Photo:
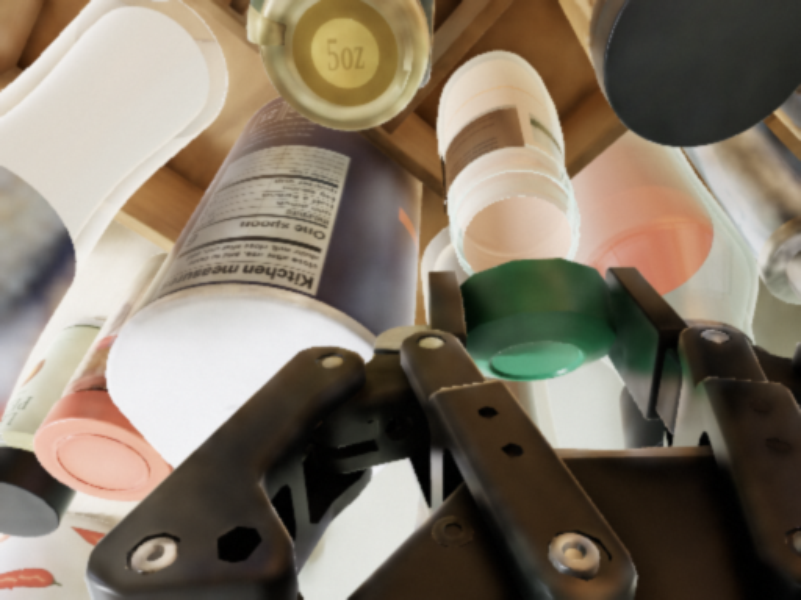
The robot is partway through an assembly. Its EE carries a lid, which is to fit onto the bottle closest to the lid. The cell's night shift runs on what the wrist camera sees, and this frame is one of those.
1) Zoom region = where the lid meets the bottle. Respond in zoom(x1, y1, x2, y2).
zoom(380, 140, 700, 460)
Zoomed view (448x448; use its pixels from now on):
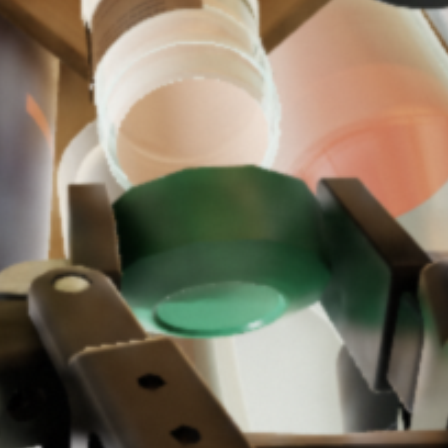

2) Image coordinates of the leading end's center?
(206, 224)

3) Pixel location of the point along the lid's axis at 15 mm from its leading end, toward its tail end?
(216, 298)

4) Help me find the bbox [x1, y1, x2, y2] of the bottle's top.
[106, 71, 280, 213]

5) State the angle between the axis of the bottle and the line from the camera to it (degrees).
35 degrees

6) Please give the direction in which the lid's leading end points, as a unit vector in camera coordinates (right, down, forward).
[-0.02, -0.87, 0.49]

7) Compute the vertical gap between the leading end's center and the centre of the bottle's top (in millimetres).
21.2 mm

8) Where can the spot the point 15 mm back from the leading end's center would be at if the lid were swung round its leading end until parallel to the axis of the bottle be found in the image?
(215, 279)

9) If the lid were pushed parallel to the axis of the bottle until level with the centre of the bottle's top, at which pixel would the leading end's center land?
(195, 158)

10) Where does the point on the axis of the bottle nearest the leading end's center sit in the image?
(202, 212)

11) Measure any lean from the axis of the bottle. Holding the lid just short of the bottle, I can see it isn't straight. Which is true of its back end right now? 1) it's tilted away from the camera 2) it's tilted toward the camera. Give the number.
1

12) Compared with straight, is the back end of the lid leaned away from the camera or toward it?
Away from the camera

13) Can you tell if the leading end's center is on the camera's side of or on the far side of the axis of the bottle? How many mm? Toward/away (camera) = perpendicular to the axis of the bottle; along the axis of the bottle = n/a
far side, 3.0 mm

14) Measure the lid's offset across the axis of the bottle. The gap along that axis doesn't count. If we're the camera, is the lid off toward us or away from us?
away from us

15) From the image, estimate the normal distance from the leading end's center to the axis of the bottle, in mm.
3.0 mm
